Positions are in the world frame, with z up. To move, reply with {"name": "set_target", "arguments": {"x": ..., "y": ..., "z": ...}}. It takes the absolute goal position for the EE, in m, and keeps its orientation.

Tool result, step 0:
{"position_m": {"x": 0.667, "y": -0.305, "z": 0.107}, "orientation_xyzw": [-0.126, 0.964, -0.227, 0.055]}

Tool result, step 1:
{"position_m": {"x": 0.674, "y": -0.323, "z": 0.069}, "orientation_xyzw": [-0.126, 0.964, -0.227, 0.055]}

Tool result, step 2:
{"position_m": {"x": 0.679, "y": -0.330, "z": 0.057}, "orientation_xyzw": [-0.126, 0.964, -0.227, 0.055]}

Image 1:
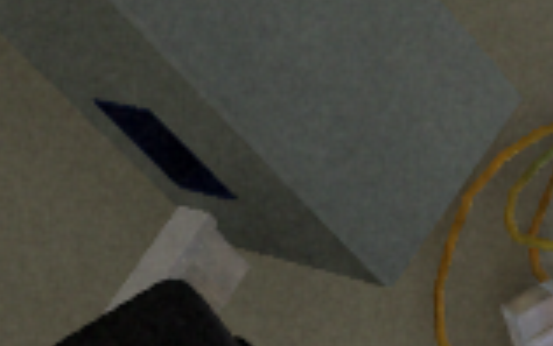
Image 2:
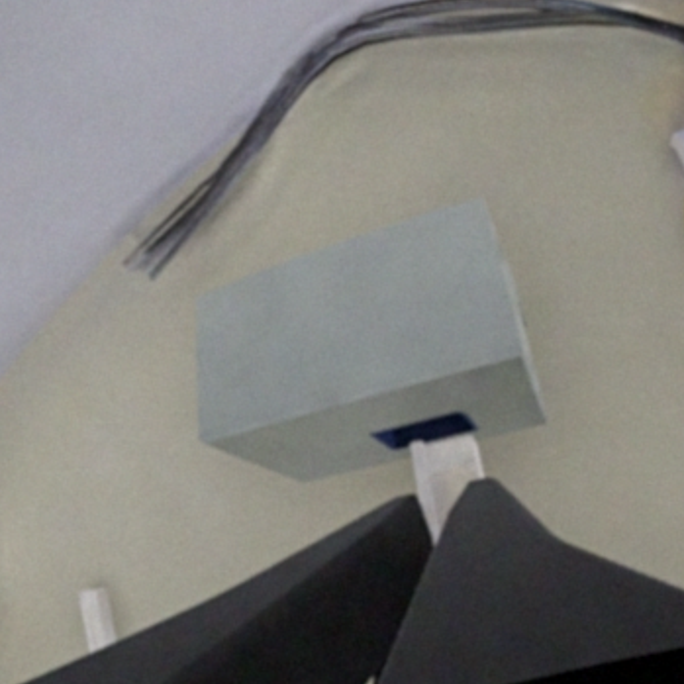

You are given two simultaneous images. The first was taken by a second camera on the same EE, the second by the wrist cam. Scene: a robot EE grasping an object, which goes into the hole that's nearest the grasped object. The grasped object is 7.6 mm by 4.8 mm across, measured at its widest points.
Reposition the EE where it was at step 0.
{"name": "set_target", "arguments": {"x": 0.667, "y": -0.305, "z": 0.107}}
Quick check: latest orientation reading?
[-0.126, 0.964, -0.227, 0.055]
